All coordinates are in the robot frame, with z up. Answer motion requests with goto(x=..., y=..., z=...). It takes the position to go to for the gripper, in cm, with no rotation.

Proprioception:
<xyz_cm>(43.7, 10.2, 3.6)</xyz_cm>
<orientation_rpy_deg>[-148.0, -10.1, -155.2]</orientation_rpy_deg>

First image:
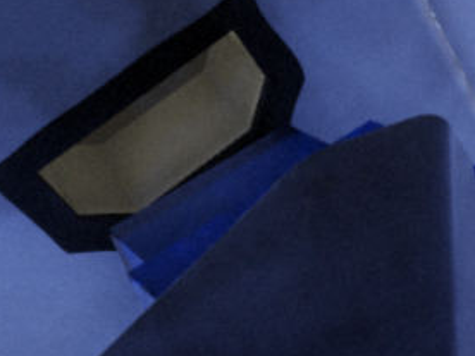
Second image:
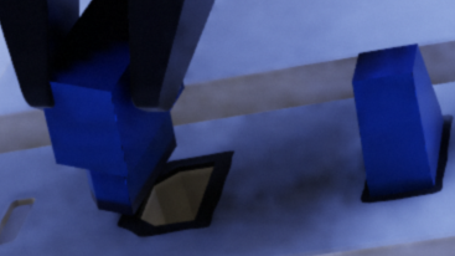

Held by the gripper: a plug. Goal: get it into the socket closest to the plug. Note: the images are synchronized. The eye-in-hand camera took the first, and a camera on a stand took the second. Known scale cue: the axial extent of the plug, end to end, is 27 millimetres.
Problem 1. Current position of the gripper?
(43.7, 10.2, 3.6)

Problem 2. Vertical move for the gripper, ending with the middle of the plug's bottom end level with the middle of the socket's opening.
goto(x=43.7, y=10.2, z=3.2)
